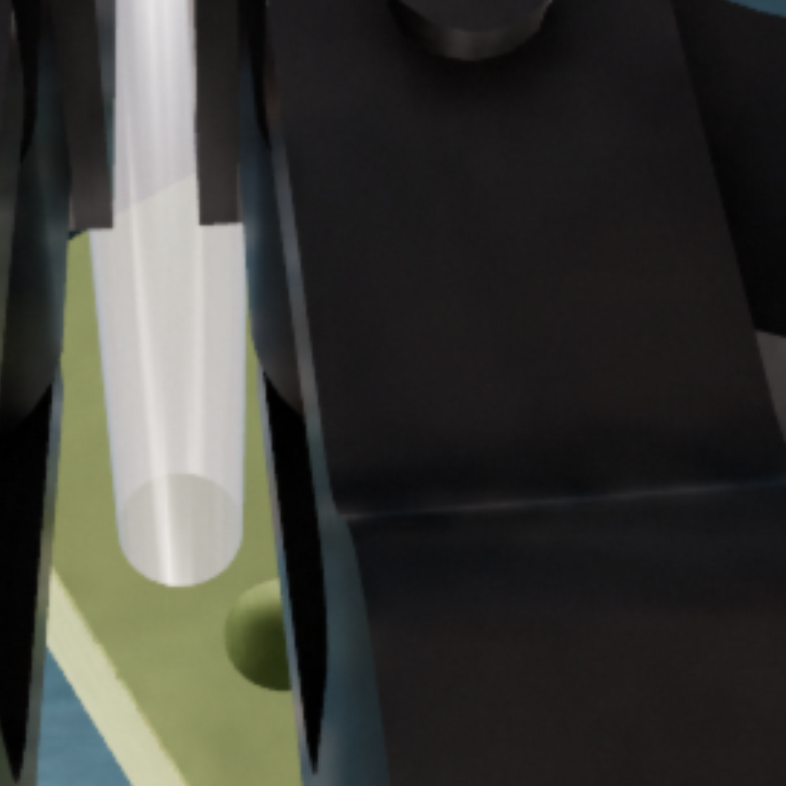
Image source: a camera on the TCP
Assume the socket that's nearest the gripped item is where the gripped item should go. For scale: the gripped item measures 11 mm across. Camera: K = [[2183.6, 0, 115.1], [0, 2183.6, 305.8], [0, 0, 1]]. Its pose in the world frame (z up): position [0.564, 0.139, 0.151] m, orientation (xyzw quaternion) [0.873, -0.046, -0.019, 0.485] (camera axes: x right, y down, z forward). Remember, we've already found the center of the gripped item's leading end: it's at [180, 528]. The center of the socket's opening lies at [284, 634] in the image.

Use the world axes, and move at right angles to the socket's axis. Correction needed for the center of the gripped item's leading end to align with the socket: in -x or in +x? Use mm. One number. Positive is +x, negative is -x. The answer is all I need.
8
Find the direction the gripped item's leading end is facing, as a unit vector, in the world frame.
[-0.06, -1.00, -0.01]
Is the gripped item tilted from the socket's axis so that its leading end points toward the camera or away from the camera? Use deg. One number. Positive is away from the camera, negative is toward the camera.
1
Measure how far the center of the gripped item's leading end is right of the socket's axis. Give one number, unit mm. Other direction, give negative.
-8
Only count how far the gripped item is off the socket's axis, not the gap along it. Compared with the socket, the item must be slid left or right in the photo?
Right
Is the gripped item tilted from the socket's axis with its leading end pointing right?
No
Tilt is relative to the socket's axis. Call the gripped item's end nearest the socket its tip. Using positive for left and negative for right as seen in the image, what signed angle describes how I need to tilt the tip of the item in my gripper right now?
-3°
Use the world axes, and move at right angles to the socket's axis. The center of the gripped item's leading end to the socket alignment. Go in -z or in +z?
-z
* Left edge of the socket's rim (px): [224, 641]
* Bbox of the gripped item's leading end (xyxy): [117, 472, 242, 586]
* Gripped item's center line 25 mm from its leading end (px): [174, 391]
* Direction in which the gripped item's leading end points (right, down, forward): [0.04, 0.52, 0.85]
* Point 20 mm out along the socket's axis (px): [276, 547]
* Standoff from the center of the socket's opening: 27 mm
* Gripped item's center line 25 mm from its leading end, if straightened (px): [156, 390]
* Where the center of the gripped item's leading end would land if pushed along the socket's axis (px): [200, 646]
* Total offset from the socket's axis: 8 mm
